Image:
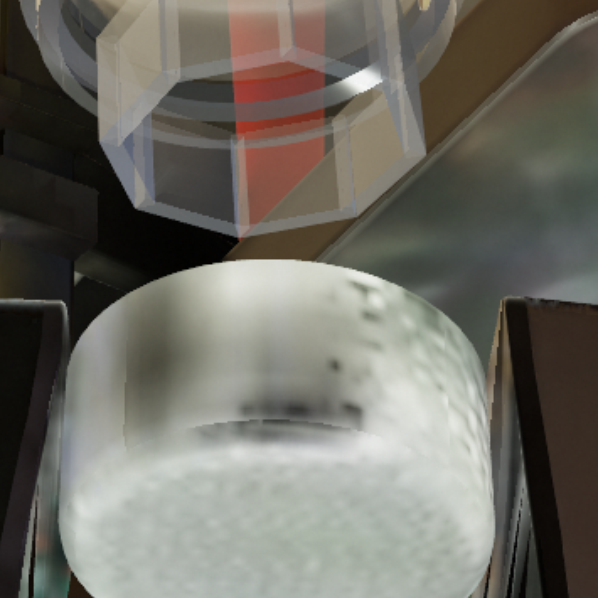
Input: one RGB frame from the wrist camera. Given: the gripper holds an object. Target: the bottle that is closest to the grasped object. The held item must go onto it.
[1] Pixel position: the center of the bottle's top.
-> (263, 148)
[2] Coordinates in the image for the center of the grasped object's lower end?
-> (275, 398)
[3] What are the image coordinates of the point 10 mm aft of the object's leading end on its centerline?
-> (274, 536)
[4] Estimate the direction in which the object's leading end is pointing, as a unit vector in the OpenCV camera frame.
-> [0.03, -0.82, 0.58]
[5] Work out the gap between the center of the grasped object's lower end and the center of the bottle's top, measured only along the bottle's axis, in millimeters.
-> 18 mm
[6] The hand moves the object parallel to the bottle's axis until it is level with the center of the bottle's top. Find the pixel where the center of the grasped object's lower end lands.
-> (259, 149)
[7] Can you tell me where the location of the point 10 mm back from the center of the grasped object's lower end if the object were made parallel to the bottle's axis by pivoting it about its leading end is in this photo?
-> (285, 547)
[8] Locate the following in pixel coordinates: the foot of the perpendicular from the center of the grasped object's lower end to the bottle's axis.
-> (280, 397)
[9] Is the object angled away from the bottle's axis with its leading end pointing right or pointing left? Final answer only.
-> Right
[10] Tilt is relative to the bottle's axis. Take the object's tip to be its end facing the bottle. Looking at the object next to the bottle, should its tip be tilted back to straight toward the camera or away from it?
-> Its tip should be tilted back toward the camera.
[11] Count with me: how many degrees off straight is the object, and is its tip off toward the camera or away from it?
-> 8.3 degrees, away from the camera.
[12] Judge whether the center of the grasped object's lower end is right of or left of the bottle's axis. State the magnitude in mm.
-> 0 mm
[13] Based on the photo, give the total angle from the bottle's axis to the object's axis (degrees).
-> 9.0 deg
